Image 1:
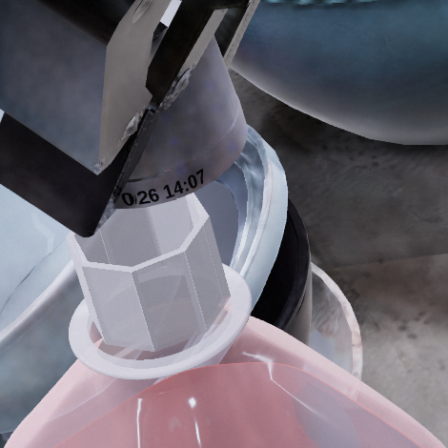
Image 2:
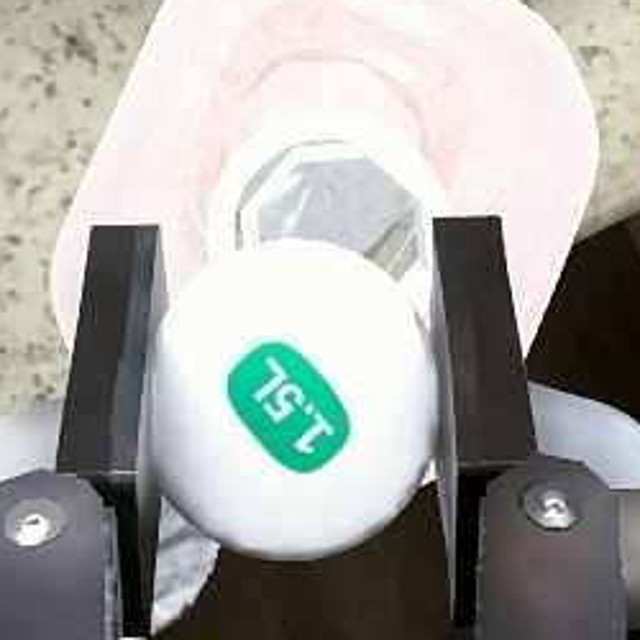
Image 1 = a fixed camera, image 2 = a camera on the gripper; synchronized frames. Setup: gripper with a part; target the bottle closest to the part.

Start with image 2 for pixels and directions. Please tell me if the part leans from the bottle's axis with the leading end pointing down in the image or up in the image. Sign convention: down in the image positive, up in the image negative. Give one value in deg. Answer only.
+2
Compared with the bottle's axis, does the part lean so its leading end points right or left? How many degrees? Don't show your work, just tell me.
0 degrees
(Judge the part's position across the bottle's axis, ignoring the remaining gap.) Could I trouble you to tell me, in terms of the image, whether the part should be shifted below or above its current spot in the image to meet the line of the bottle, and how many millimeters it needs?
Above, 13 mm
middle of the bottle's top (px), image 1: (136, 226)
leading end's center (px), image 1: (155, 152)
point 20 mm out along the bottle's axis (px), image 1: (109, 133)
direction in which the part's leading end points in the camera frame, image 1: [0.25, 0.82, 0.52]
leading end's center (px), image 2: (294, 381)
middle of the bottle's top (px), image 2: (340, 243)
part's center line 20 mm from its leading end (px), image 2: (290, 408)
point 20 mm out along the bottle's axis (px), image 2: (343, 258)
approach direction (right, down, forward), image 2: [-0.04, 0.05, 1.00]
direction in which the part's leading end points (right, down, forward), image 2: [-0.04, 0.08, 1.00]
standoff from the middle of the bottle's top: 22 mm
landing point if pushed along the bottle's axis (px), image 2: (295, 351)
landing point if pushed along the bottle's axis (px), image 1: (184, 257)
